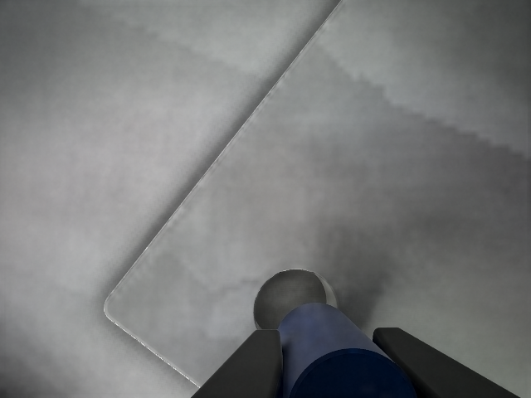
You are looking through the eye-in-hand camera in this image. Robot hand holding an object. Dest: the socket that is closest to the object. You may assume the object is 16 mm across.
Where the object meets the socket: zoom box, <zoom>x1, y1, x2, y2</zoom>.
<zoom>200, 168, 430, 398</zoom>
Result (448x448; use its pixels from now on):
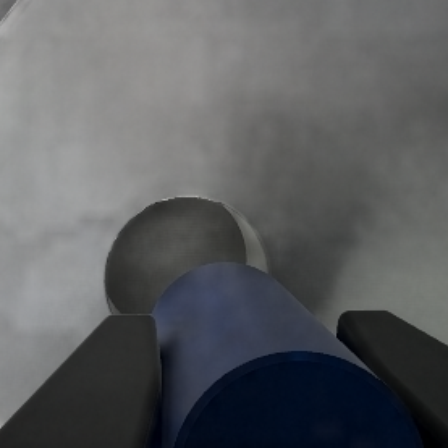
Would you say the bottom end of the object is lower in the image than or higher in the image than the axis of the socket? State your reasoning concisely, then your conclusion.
Leading end at [225, 341], socket at [187, 279]
Gap along the axis ≈ 2.7 mm
Pushed straight in, it lands at [221, 336]
Its miss has a component of 57.6 px toward the bottom of the picture
Scale that way ≈ 9.79 px/mm
Offset = 57.6 / 9.79 = 5.9 mm
=> lower
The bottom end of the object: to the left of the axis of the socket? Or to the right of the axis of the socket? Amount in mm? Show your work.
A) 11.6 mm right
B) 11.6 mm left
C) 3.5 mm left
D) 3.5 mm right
Leading end at [225, 341], socket at [187, 279]
Gap along the axis ≈ 2.7 mm
Pushed straight in, it lands at [221, 336]
Its miss has a component of 34.2 px to the right
Scale that way ≈ 9.69 px/mm
Offset = 34.2 / 9.69 = 3.5 mm
=> D
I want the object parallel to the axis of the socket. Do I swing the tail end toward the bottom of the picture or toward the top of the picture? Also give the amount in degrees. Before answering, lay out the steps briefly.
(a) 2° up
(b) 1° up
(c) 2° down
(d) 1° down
Leading end at [225, 341]
30 mm back along its center line: [261, 412]
If it were straight, that would be at [284, 423]
The difference has a component of 11.8 px toward the top of the picture
At about 13.16 px/mm, that's 11.8 / 13.16 = 0.9 mm
Its tail end leans asin(0.9 / 30) = 2° that way, so its leading end points toward the bottom of the picture
=> c
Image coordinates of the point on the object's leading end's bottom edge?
[226, 422]
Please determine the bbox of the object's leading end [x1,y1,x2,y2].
[146, 261, 305, 422]
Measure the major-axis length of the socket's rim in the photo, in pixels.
165 px
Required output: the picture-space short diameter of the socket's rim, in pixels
162 px
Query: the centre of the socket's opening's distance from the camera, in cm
13.0 cm
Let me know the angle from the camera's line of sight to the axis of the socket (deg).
11°
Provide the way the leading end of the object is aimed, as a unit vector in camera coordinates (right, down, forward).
[-0.01, 0.05, 1.00]
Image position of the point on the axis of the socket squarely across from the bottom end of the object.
[190, 283]
